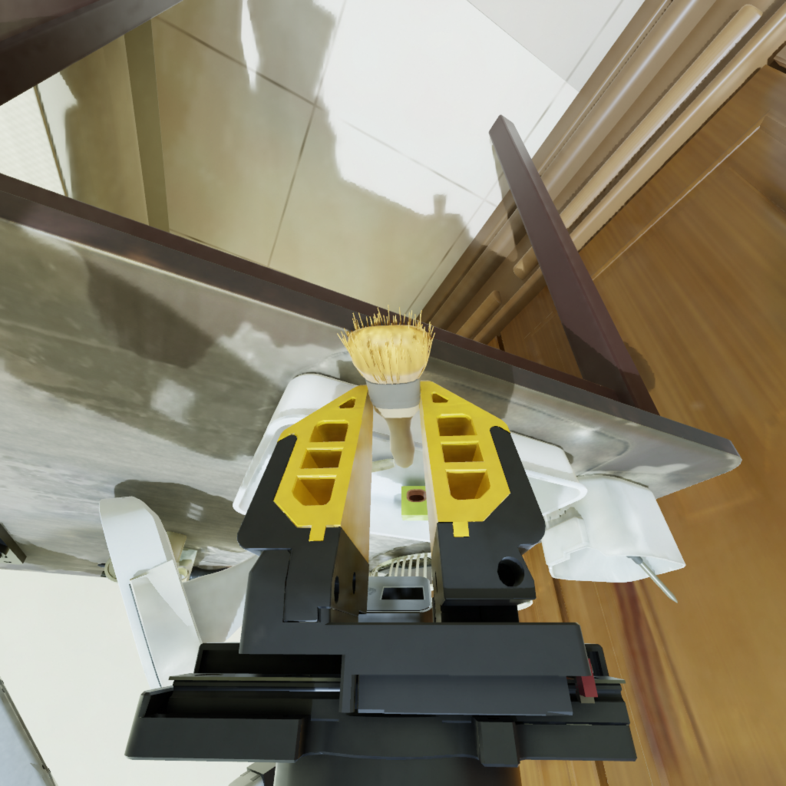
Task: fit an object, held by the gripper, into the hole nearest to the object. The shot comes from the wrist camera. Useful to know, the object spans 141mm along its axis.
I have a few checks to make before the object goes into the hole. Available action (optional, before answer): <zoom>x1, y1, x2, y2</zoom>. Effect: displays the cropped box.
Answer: <zoom>350, 440, 450, 540</zoom>
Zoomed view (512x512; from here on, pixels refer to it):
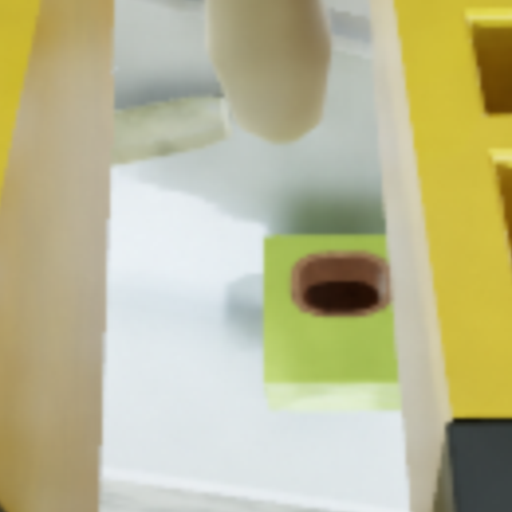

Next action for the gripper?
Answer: Move the object 7.5 mm to the right and 4.5 mm toward the top of the picture. Then slide it straight in.

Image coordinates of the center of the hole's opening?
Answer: (341, 283)

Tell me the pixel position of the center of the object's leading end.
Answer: (281, 126)

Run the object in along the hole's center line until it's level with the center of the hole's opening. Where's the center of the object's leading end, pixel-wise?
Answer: (298, 310)
